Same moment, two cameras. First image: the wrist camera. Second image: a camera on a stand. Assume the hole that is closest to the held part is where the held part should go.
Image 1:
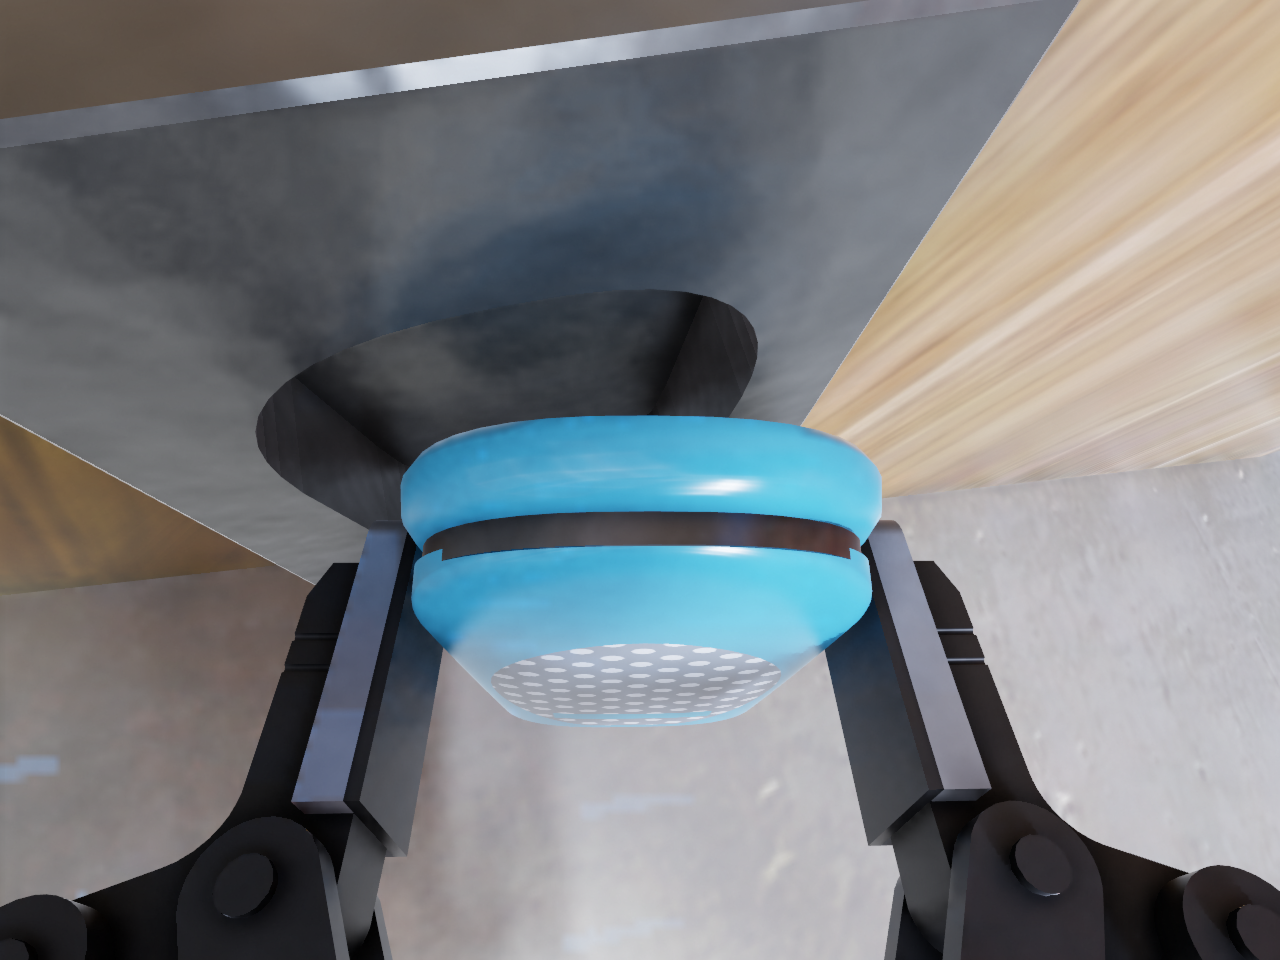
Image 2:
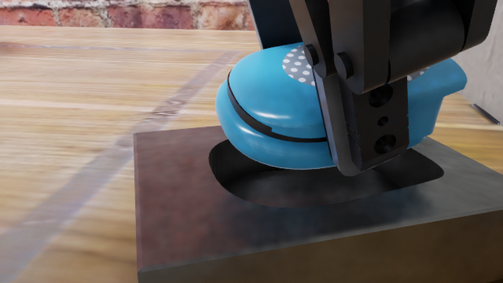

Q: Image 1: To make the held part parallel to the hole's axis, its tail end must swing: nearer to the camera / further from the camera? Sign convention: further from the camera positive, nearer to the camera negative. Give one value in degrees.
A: -0.4
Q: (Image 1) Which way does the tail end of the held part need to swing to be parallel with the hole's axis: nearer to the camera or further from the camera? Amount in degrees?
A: Nearer, 0.4 deg
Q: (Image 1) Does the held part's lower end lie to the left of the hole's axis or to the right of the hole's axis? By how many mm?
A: Right, 12.0 mm
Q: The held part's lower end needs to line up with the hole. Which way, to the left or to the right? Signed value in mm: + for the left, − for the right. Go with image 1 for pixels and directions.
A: 12.0
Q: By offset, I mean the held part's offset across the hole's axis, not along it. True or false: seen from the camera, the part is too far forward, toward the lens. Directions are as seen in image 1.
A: False
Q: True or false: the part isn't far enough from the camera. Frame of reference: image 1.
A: False
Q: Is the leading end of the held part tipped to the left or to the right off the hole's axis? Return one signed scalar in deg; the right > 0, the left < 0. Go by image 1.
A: 14.2
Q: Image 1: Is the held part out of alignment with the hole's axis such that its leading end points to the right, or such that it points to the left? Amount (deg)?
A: Right, 14.2 deg
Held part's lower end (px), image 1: (635, 513)
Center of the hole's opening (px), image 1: (535, 460)
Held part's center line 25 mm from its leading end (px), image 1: (637, 692)
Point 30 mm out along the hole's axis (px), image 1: (584, 670)
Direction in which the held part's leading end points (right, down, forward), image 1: [-0.01, -0.95, 0.32]
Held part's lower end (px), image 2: (316, 120)
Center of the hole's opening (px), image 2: (318, 158)
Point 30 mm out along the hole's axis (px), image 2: (324, 73)
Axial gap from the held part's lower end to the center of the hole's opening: 9.9 mm
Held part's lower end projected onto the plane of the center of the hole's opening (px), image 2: (314, 144)
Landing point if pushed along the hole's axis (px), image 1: (618, 452)
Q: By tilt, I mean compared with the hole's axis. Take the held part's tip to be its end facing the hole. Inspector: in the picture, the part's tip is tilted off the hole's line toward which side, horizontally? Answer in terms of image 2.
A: Left
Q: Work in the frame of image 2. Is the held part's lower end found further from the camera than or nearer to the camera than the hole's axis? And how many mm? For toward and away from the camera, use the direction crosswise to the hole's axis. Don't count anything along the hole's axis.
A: Further, 13.0 mm
